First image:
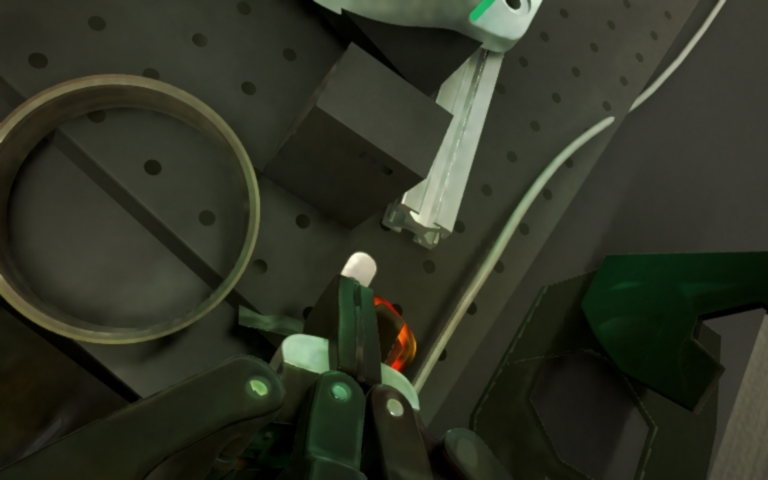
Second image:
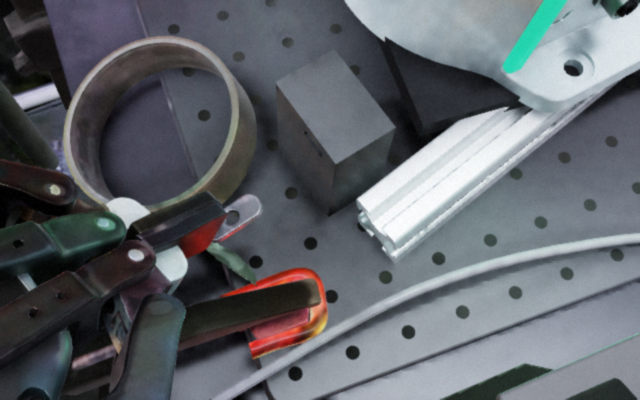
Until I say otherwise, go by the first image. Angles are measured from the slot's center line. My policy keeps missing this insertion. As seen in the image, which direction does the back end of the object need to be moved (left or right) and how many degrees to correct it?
Right, 5 degrees
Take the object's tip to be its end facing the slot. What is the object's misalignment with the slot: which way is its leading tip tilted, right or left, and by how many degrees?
Right, 5 degrees
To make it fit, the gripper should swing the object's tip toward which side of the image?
Left
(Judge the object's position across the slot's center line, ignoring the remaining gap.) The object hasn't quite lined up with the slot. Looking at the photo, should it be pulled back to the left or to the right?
It should be pulled back to the left.
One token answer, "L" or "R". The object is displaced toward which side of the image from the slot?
R
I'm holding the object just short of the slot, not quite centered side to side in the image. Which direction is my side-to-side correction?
Leftward.
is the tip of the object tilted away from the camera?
no
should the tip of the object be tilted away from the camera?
yes
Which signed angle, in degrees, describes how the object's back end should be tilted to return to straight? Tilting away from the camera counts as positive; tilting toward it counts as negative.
-9°
